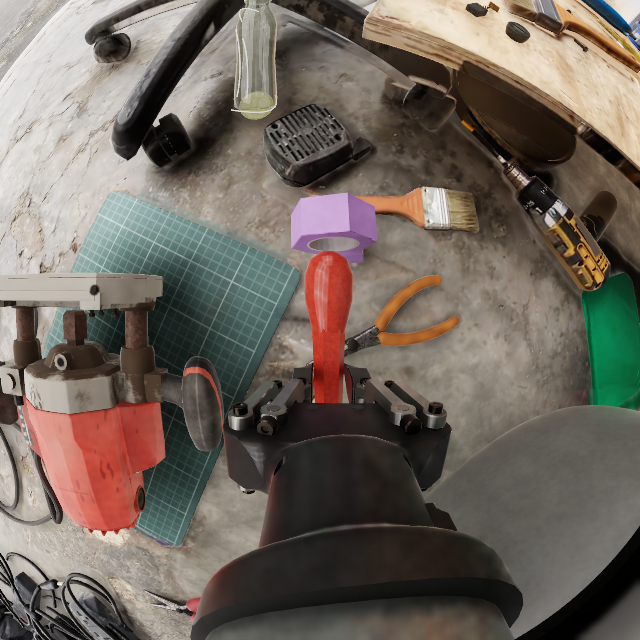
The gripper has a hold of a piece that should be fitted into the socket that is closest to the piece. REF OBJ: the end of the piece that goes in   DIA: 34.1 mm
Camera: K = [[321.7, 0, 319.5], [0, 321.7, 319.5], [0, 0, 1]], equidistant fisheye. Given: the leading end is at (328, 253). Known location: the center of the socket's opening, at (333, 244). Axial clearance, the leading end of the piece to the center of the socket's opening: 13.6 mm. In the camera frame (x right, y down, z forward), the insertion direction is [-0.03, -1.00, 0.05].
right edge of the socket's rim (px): (357, 243)
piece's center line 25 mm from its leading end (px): (328, 287)
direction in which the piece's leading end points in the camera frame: [0.00, -1.00, 0.04]
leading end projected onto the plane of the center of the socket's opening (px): (327, 235)
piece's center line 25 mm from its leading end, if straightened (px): (329, 287)
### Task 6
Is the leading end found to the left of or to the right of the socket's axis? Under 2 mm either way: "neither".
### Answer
left
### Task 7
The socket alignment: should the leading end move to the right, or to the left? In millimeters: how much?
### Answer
3.9 mm right
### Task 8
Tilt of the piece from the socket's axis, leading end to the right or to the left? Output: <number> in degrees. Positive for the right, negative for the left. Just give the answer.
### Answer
2
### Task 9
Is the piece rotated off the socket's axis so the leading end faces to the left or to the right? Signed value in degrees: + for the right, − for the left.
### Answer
2
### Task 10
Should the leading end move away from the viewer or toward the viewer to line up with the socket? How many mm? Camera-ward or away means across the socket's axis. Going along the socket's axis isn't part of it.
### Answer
Unclear from this view: somewhere between 22.0 mm away and 35.0 mm away. A closer look or another angle would help.
